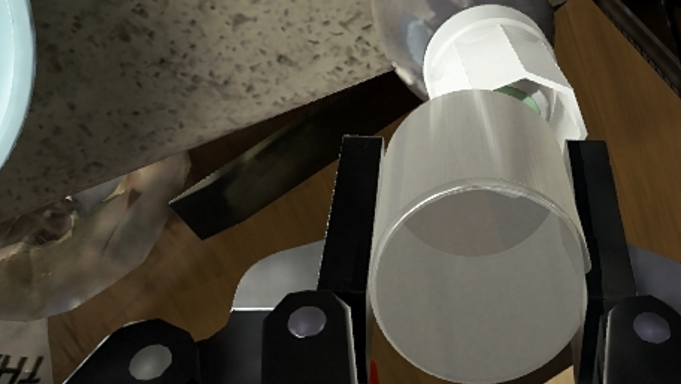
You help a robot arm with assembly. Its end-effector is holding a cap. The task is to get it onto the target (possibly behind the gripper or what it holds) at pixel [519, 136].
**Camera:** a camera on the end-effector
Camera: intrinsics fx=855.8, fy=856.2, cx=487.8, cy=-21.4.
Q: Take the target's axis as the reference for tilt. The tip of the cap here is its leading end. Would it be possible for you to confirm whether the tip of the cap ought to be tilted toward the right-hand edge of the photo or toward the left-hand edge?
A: It ought to be tilted toward the left-hand edge.
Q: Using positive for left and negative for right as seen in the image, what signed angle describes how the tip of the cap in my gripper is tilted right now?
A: -5.1°
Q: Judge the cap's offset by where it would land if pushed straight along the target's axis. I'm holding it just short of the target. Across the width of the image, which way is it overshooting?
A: To the left.
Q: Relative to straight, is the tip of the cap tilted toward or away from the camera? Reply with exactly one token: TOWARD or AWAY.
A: AWAY
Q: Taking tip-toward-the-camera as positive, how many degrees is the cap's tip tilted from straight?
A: -10.4 degrees
